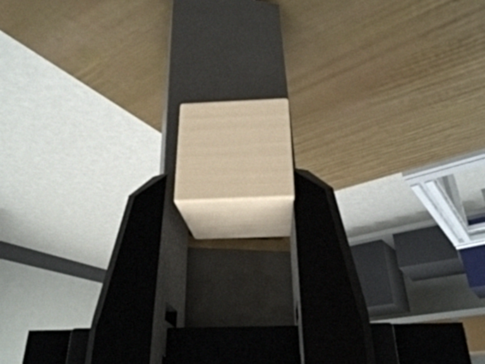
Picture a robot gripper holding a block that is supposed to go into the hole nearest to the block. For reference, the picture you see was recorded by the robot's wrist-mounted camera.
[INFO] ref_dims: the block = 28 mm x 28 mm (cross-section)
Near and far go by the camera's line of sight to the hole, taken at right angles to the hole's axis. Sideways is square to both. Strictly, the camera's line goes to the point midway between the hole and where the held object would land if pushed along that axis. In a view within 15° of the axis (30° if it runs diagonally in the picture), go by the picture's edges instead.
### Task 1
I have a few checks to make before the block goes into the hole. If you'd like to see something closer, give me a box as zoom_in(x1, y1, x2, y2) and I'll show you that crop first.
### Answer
zoom_in(120, 114, 370, 364)
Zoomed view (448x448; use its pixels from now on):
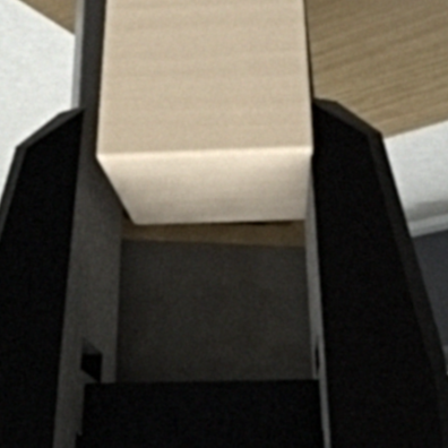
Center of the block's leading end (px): [219, 143]
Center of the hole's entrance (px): [207, 144]
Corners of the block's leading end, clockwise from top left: [140, 73], [299, 66], [307, 220], [133, 225]
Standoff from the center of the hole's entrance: 18.3 mm
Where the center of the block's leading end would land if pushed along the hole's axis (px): [197, 184]
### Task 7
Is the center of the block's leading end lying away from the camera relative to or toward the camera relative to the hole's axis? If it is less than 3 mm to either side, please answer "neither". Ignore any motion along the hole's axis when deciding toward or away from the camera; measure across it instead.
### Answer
Toward
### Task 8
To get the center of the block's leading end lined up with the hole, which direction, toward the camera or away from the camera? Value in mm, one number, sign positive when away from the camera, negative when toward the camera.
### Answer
8.8
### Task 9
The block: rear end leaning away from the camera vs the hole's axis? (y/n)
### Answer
No
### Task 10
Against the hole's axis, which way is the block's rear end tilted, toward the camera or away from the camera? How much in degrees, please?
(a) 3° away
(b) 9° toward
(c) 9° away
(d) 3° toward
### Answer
b
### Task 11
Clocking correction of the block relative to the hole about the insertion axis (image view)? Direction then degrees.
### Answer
CCW 2 deg
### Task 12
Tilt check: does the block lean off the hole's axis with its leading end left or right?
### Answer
Right
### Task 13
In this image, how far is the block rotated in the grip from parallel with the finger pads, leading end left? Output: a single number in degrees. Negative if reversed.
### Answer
0
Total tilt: 18°
